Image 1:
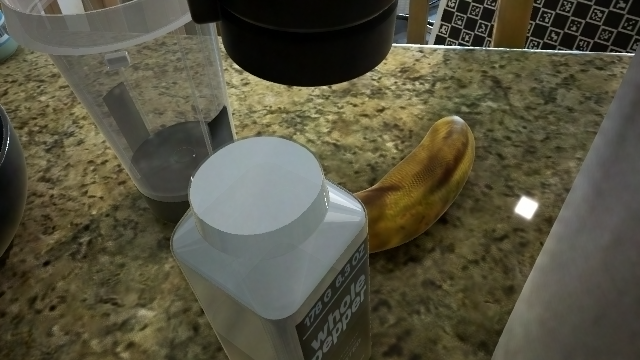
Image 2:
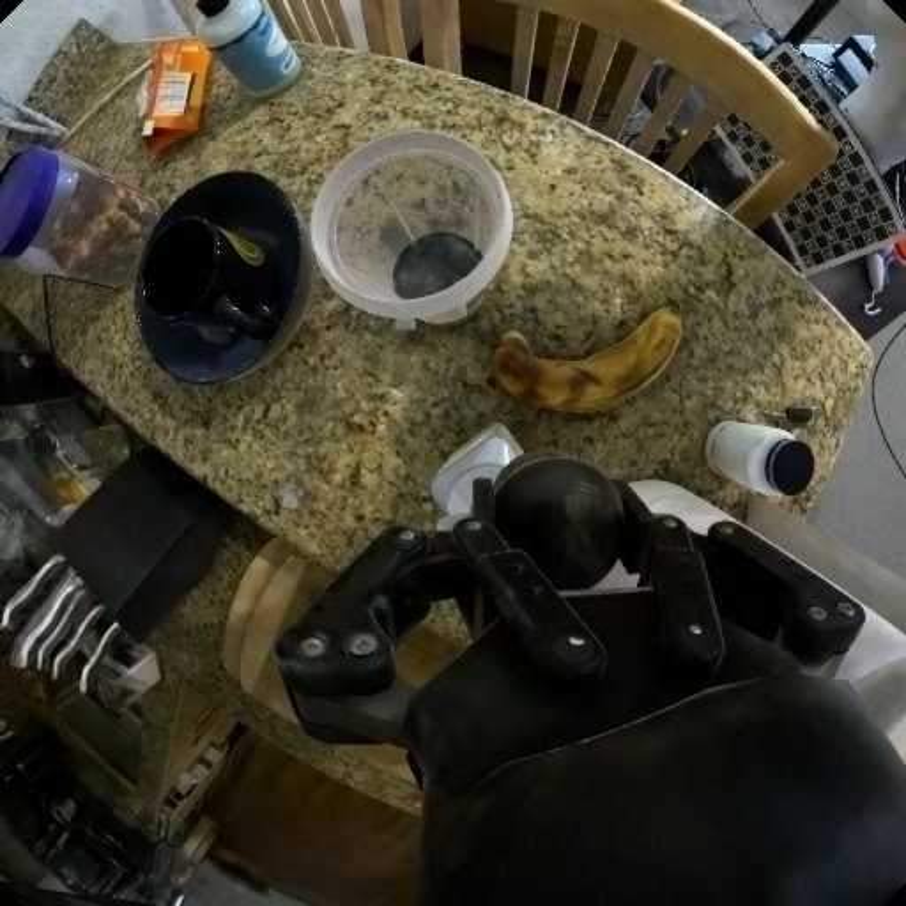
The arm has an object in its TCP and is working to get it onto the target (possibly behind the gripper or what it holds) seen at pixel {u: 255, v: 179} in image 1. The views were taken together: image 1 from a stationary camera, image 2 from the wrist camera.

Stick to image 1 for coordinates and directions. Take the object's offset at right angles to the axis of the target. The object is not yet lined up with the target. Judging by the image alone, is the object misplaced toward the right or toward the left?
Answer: Toward the right
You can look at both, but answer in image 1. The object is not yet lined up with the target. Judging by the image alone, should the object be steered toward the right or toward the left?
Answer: Toward the left
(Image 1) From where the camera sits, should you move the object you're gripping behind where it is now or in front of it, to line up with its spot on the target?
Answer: In front
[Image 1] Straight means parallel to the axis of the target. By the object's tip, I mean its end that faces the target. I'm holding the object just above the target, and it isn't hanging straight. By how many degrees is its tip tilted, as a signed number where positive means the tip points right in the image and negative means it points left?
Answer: -5°
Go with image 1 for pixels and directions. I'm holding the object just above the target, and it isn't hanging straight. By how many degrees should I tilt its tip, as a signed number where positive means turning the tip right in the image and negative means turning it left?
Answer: 5°
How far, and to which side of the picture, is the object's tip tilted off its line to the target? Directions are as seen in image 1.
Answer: 5° to the left
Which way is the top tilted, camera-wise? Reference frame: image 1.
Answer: Toward the camera.
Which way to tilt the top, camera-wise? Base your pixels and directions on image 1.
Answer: Away from the camera.
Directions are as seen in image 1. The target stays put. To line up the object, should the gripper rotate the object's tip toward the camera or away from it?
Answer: Rotate the tip 4° toward the camera.
